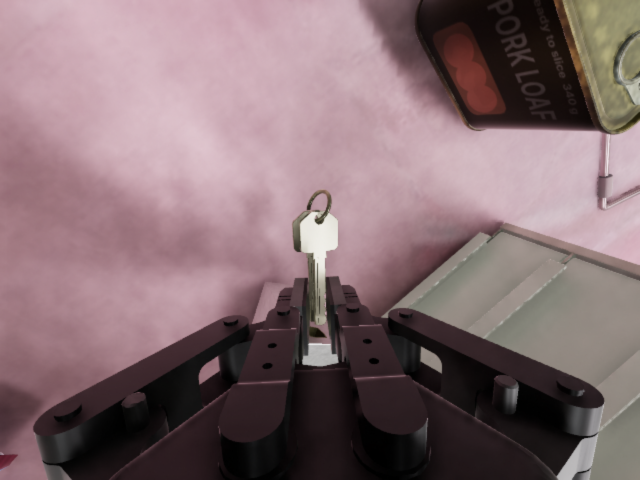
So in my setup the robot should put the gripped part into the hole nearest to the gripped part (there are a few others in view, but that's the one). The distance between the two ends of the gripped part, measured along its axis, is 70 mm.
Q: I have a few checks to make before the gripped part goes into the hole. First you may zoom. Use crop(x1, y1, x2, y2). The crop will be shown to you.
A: crop(290, 260, 390, 360)
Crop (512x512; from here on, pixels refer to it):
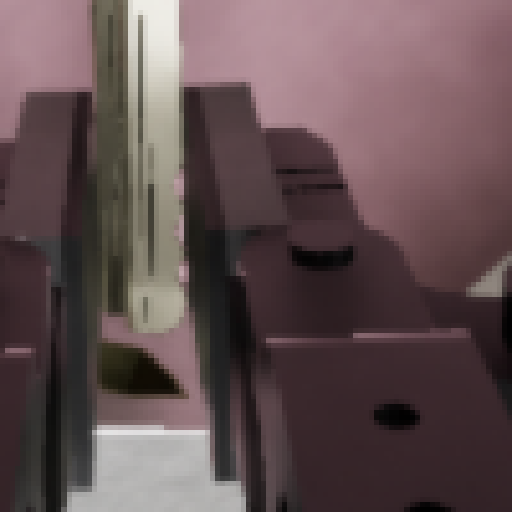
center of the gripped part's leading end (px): [142, 324]
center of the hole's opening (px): [121, 366]
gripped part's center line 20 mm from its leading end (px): [137, 142]
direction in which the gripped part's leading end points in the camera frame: [0.02, 0.97, 0.23]
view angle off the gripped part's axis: 62°
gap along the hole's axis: 4.3 mm
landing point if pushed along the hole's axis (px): [128, 359]
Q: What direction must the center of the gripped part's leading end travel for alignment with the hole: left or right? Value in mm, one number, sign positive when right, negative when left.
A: -0.5
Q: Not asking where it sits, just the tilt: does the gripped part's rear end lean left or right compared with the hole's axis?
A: left
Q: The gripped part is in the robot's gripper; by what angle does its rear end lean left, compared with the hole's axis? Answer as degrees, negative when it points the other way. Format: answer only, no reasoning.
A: +20
